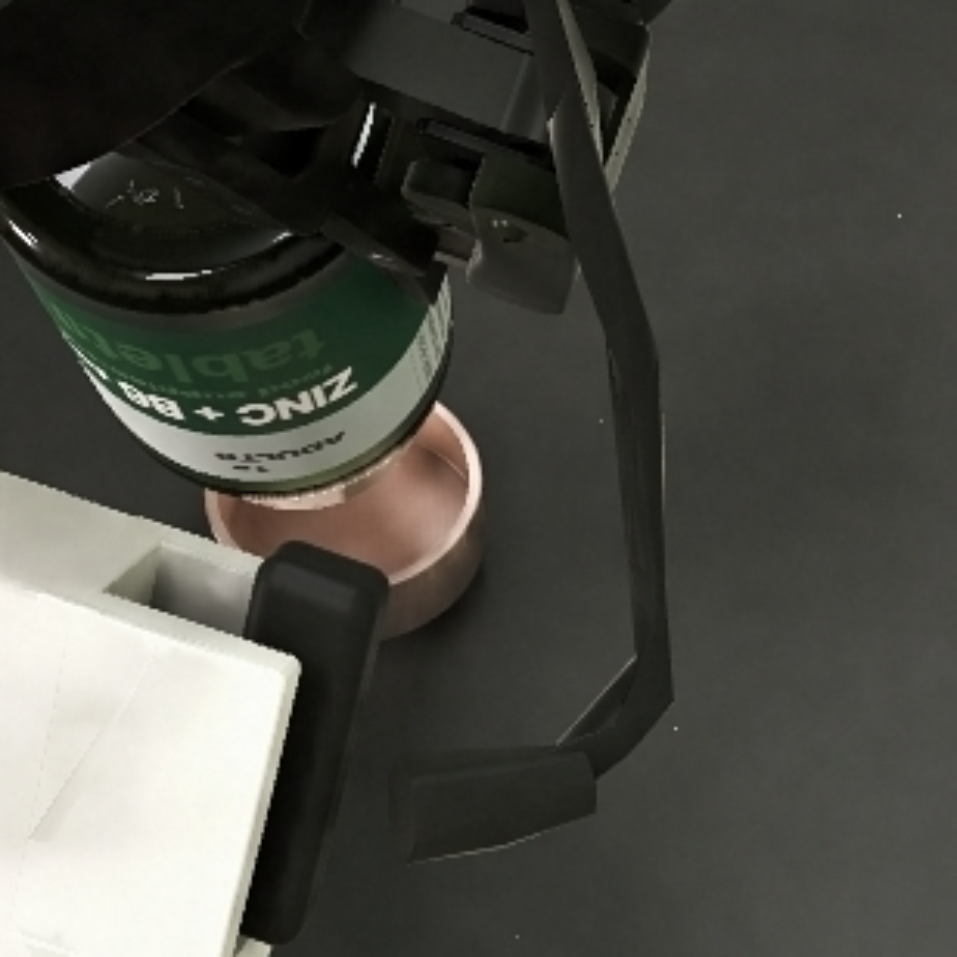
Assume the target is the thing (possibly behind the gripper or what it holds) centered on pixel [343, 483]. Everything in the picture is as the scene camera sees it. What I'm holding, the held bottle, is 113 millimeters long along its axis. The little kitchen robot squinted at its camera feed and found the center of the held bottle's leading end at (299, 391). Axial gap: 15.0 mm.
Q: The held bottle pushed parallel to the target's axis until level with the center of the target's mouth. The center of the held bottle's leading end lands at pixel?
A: (309, 440)
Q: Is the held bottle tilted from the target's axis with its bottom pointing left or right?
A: right
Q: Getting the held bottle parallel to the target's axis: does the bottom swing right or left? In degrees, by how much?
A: 4.0° left
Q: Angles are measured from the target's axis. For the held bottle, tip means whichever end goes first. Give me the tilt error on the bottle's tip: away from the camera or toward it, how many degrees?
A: Away from the camera, 16.6°
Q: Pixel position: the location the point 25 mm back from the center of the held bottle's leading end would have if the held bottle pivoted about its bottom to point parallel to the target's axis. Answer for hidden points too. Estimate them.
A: (281, 304)
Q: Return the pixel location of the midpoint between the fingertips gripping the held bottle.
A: (242, 180)
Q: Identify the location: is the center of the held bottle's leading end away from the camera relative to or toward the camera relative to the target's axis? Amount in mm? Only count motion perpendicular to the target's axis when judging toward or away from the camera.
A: 11.8 mm away
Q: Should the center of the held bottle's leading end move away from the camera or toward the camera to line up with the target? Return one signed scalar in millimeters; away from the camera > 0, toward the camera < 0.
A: -11.8
